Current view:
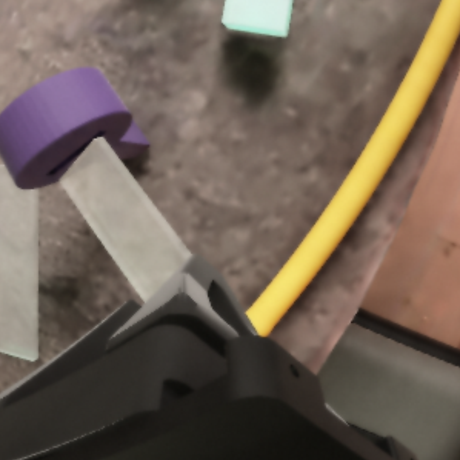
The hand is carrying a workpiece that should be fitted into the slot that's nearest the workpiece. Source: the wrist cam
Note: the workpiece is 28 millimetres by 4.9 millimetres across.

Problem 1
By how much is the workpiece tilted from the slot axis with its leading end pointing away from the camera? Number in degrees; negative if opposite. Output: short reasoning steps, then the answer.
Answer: If it were straight, the workpiece would be seen about 74° from end-on
It's seen about 73° from end-on
Its tail end leans 74 - 73 = 1° toward the camera, so its leading end points away from the camera
So: 1
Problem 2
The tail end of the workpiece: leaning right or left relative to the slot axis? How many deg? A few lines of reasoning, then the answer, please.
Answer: Leading end at (79, 159)
50 mm back along its center line: (157, 265)
If it were straight, that would be at (150, 270)
The difference has a component of 7.7 px right
At about 2.82 px/mm, that's 7.7 / 2.82 = 2.7 mm
Its tail end leans asin(2.7 / 50) = 3° that way, so its leading end points left
So: right, 3°
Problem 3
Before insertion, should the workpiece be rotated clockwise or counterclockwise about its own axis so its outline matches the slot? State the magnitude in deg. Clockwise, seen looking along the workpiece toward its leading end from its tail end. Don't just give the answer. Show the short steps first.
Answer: Across its leading end, its midline runs from (62, 179) to (98, 136)
Matched to the slot, that would run from (55, 180) to (105, 135)
So it's rolled about 18° counterclockwise
So: clockwise, 18°
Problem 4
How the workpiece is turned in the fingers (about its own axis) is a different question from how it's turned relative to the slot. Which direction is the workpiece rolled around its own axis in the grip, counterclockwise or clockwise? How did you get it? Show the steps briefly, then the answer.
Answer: Across its leading end, its midline runs from (62, 179) to (98, 136)
Square in the fingers, that would run from (55, 180) to (105, 135)
So it's rolled about 18° counterclockwise
So: counterclockwise
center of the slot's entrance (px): (75, 153)
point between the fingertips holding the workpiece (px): (173, 289)
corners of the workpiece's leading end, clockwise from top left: (94, 138), (102, 135), (66, 177), (58, 180)
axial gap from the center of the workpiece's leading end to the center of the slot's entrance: 2.5 mm
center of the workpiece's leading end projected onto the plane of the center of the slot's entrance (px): (76, 153)
